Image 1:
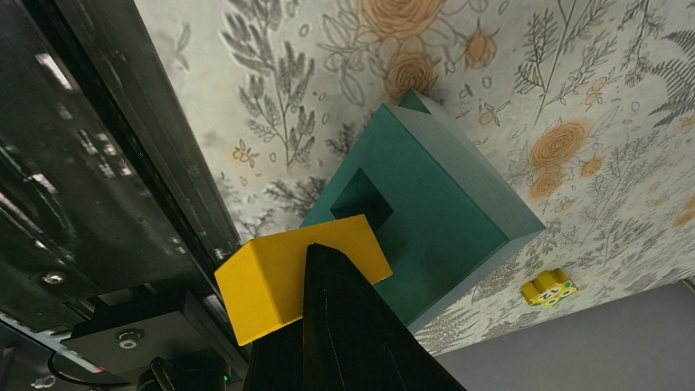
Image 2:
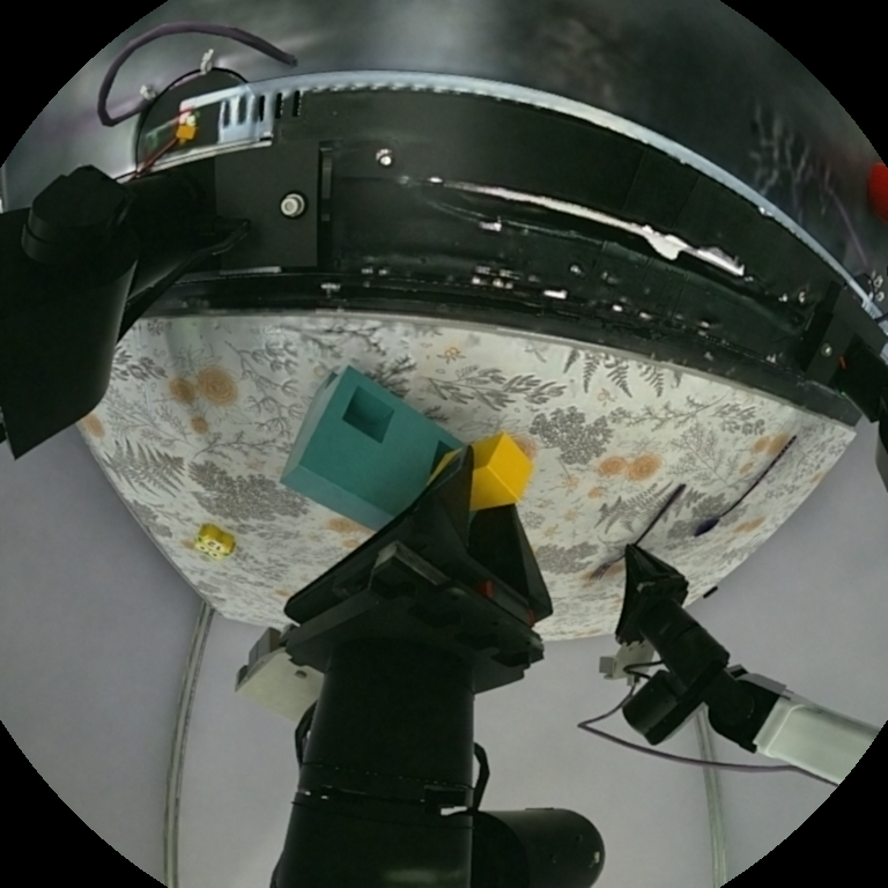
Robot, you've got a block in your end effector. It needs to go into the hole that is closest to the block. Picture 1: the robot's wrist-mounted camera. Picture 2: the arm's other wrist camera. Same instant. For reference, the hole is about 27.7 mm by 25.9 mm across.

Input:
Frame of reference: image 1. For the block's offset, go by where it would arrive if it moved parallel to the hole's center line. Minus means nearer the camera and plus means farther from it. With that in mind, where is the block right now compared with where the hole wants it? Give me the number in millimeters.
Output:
-6.1 mm
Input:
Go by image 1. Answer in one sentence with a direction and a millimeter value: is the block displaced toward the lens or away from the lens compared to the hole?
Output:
It is displaced 6.1 mm toward the lens.
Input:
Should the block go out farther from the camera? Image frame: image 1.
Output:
Yes
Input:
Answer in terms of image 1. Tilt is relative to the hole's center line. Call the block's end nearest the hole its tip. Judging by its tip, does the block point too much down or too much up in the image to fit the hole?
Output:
up
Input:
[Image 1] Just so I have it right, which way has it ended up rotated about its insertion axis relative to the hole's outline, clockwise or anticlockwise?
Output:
Clockwise
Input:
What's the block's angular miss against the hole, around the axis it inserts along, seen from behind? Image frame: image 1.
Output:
15 degrees clockwise
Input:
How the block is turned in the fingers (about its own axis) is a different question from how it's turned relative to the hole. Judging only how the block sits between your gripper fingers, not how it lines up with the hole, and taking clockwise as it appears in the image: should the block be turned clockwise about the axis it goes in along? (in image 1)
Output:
No
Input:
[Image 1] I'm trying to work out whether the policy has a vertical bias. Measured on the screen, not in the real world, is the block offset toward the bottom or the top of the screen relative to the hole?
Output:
Bottom
